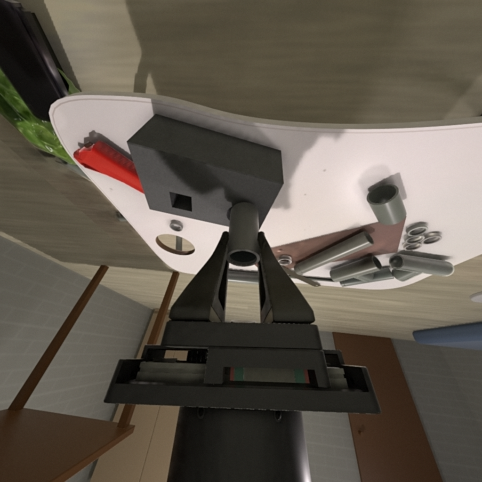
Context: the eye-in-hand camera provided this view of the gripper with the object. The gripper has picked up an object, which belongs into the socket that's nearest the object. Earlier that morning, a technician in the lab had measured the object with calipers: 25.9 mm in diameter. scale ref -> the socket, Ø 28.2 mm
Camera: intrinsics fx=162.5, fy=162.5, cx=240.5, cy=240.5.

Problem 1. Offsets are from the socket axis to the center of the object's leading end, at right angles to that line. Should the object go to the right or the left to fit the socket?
It should go to the left.
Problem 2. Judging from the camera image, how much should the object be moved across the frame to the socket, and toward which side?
3.5 mm toward the left
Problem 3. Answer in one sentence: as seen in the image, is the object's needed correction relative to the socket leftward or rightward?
Its needed correction is leftward.
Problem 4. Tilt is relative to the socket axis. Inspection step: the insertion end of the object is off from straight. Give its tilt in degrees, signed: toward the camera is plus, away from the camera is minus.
-3°
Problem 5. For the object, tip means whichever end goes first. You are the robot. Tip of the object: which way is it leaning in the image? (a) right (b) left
b
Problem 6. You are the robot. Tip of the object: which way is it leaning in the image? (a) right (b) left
b
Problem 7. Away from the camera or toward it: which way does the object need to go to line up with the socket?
away
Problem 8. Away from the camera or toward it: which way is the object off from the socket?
toward
